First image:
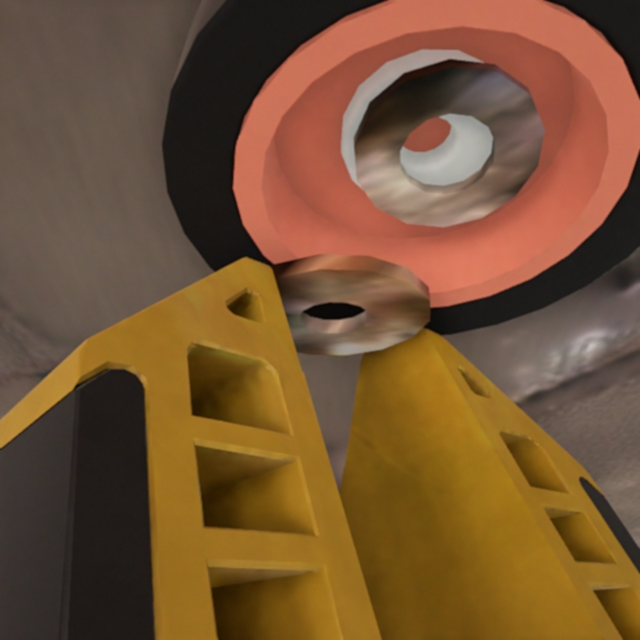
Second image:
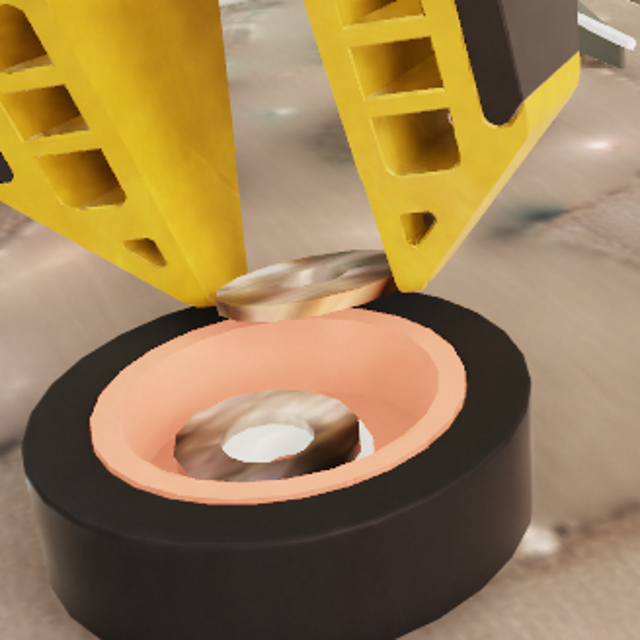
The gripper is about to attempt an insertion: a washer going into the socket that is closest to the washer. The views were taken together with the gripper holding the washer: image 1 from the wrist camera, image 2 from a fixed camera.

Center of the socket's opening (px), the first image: (429, 188)
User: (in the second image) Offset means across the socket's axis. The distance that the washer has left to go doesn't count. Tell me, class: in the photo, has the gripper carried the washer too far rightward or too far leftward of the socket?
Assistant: It has carried it too far rightward.
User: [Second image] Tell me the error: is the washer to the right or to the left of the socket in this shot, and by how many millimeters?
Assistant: To the right, 7 millimeters
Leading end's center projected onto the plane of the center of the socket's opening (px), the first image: (333, 285)
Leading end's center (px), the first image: (334, 304)
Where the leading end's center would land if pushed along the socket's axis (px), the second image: (317, 315)
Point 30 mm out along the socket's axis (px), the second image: (256, 195)
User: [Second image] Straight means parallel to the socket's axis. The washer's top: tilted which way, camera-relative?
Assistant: Away from the camera.
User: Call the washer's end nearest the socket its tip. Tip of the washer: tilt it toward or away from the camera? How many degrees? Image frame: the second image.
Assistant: Away, 13°
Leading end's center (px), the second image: (315, 291)
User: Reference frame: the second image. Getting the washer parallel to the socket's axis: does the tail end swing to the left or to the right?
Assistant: Right
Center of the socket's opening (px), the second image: (280, 392)
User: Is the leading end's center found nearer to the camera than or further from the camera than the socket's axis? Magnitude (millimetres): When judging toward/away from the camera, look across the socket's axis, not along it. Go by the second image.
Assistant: 22 mm further
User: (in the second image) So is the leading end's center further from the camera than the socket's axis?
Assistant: Yes
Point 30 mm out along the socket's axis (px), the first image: (461, 369)
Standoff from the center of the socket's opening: 4 mm
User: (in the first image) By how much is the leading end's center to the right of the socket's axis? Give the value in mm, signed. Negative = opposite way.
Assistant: -15
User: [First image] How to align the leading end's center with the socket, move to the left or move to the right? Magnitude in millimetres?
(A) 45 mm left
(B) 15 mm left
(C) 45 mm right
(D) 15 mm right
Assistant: D
